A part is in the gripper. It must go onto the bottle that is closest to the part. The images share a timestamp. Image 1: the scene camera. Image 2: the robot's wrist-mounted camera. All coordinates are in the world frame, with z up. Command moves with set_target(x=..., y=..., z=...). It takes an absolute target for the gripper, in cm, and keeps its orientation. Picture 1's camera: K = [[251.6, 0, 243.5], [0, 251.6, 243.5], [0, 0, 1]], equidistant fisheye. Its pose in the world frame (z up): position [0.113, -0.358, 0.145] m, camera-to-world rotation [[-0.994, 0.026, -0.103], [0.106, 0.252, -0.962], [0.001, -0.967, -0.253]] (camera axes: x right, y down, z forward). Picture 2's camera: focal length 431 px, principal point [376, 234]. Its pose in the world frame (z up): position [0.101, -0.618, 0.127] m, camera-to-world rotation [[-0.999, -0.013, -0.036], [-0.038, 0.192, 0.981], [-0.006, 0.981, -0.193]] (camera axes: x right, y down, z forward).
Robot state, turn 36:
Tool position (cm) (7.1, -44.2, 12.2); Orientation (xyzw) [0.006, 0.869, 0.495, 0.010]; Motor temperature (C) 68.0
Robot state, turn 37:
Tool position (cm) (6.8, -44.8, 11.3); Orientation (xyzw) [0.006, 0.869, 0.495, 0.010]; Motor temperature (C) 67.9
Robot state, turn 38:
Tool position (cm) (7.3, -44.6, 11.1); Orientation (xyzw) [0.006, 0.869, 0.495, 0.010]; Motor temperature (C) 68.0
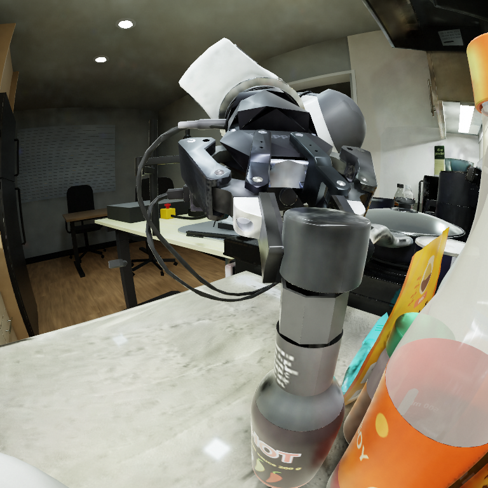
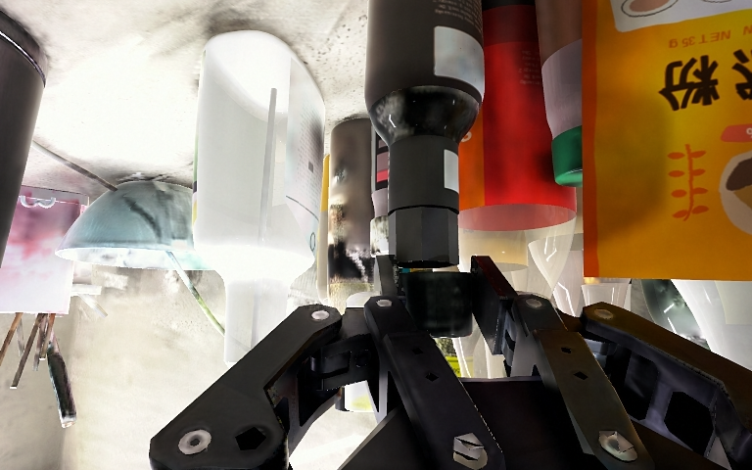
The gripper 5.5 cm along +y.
set_target(x=7.3, y=-39.1, z=11.1)
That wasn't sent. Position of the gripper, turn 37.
(6.8, -44.8, 11.3)
